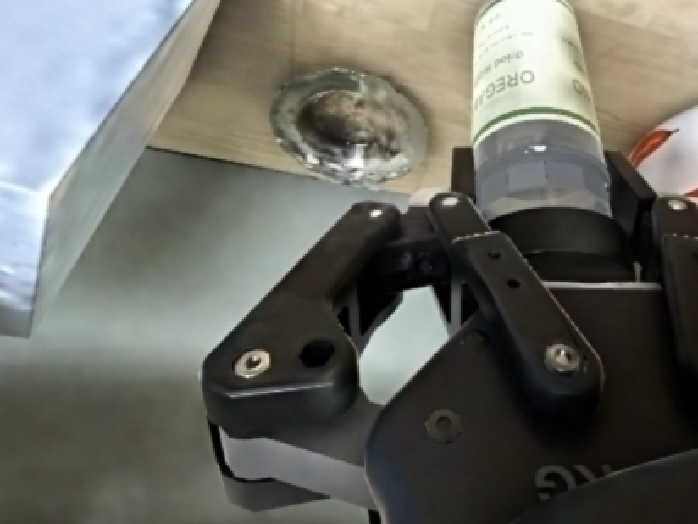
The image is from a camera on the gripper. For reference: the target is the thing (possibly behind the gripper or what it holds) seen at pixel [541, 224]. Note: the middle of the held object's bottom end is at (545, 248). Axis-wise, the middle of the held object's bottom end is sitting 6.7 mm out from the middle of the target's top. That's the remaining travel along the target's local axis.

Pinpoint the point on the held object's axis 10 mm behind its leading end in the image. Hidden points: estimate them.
(549, 278)
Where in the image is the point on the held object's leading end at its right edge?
(627, 241)
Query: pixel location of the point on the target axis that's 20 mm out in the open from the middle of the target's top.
(548, 284)
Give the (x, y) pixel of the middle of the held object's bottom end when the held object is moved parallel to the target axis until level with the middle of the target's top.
(543, 229)
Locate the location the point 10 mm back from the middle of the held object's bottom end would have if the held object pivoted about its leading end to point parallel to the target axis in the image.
(548, 278)
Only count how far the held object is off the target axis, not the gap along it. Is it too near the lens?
No
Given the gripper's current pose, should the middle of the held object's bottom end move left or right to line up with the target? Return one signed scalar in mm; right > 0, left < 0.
-0.3
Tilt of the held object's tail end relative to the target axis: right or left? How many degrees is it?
right, 1°
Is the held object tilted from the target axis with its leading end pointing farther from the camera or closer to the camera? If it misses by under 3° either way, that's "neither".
neither
